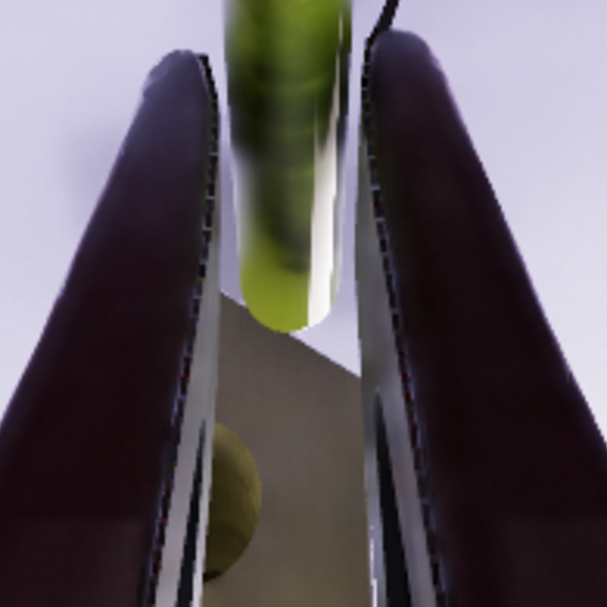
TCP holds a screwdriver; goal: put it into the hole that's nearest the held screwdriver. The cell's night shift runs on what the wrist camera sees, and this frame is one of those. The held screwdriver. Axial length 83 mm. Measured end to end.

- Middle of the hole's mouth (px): (189, 500)
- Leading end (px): (290, 280)
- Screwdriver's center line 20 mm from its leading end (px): (288, 147)
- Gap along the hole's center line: 19.3 mm
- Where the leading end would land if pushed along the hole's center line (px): (293, 386)
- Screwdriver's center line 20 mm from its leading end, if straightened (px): (286, 147)
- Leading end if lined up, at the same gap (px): (175, 399)

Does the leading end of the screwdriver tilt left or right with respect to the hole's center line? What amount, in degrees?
0°

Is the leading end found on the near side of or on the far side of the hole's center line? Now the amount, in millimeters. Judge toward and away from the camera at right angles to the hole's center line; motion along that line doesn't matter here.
7.0 mm to the far side

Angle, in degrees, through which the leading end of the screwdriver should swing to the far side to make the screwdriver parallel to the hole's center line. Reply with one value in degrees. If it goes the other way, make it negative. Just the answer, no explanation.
0
